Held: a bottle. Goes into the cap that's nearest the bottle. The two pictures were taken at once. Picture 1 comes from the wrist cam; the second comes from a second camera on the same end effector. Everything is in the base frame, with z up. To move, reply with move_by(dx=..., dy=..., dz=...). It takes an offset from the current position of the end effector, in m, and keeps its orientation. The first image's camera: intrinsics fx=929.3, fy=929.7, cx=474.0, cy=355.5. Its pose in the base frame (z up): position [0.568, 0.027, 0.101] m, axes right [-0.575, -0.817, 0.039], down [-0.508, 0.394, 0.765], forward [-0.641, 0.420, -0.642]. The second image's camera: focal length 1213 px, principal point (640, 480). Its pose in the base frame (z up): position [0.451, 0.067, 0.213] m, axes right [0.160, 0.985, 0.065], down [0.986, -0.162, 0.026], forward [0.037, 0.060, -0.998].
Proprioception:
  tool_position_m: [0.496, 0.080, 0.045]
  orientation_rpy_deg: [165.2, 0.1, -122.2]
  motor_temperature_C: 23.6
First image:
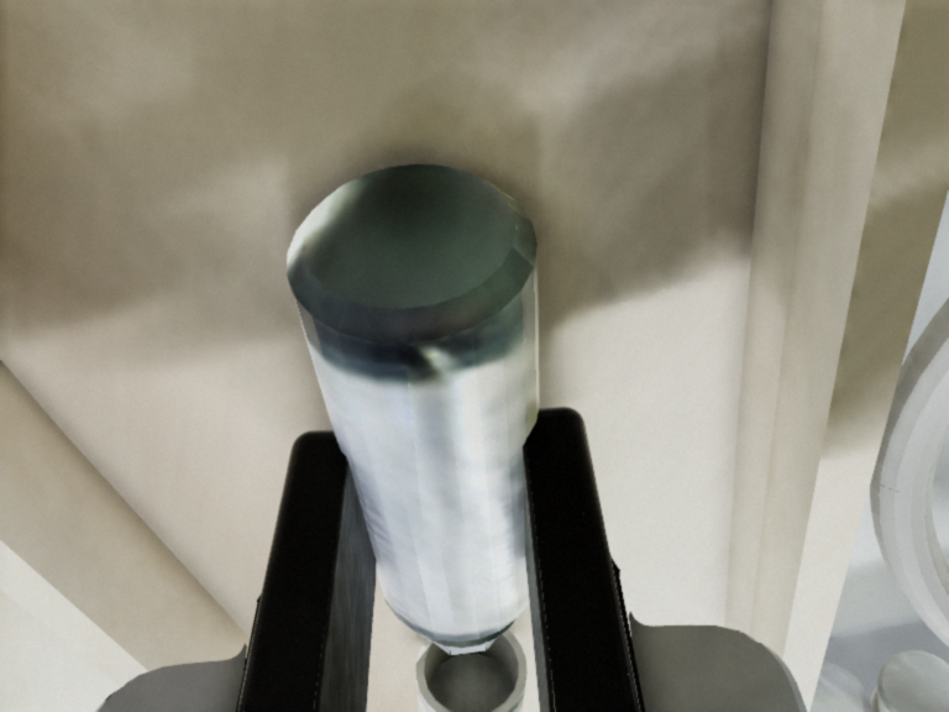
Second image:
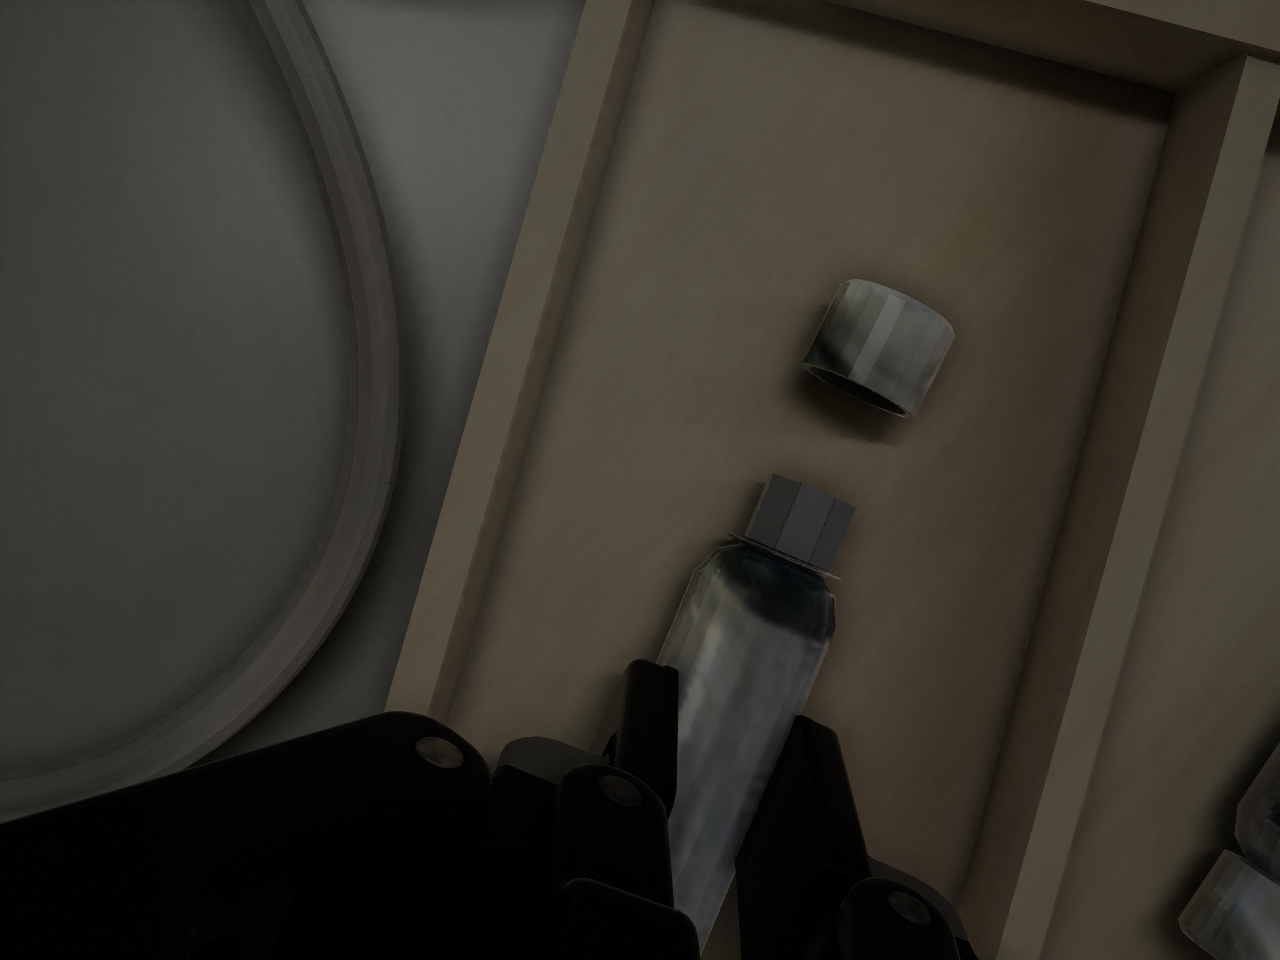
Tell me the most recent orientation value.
[165.2, 0.1, -122.2]
